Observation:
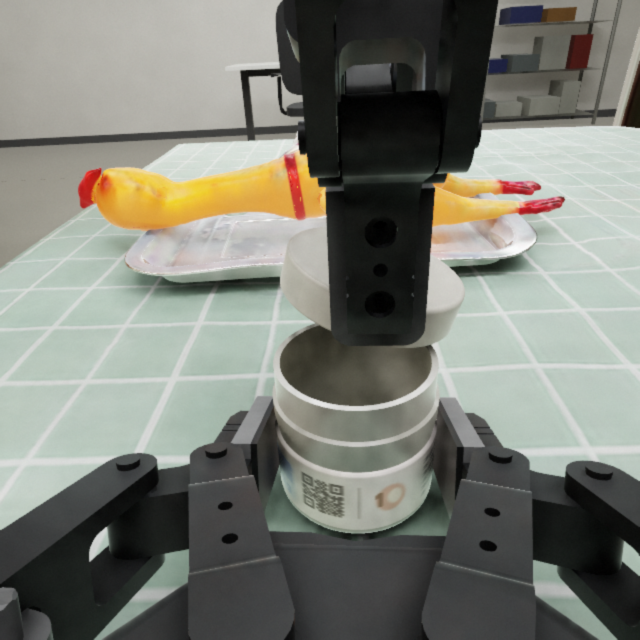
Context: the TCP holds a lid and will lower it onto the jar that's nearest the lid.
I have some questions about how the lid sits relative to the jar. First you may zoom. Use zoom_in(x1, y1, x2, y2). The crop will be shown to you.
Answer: zoom_in(160, 160, 500, 500)
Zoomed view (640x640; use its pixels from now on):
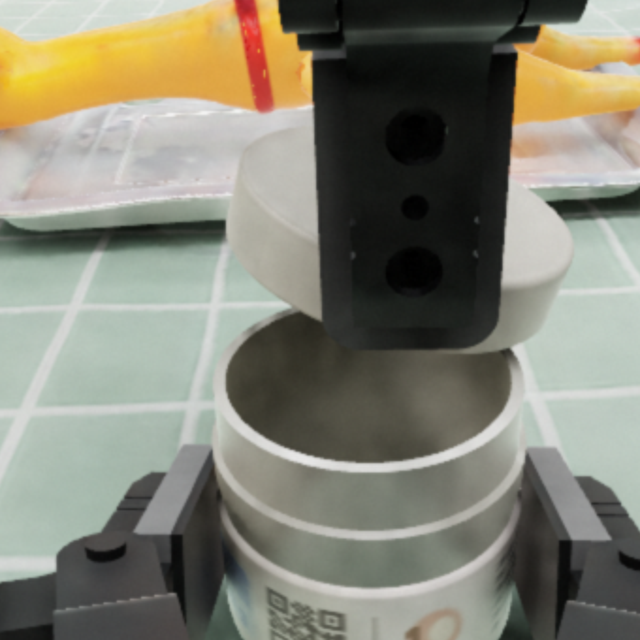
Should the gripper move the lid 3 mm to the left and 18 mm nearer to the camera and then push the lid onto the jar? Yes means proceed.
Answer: No. Swing the lid's tail end 15.4° to the left, pivoting on its leading end. Then make that move, and guide it straight on.
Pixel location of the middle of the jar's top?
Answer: [366, 370]
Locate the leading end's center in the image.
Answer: [388, 257]
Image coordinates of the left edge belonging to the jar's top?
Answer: [213, 370]
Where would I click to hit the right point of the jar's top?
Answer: [524, 371]
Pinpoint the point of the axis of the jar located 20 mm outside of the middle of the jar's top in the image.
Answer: [365, 250]
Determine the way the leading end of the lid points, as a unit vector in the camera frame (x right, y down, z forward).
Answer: [-0.22, 0.84, 0.50]
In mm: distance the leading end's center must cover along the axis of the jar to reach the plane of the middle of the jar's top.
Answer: 10 mm
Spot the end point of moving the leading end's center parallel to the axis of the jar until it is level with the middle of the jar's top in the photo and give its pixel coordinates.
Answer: [388, 310]
